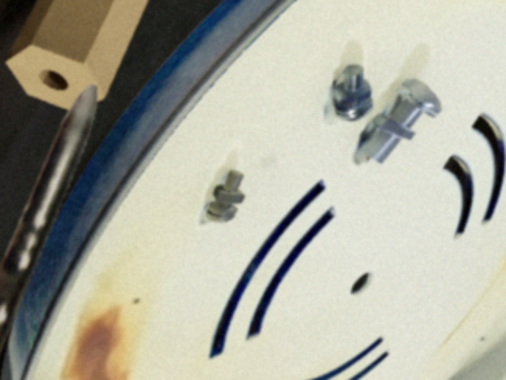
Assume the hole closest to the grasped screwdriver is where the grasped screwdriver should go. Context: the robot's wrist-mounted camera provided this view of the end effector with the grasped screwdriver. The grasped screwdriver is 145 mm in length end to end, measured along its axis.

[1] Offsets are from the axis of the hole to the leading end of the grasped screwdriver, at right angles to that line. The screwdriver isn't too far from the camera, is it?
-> No, it isn't.

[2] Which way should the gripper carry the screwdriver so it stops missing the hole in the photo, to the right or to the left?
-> It should carry it to the left.
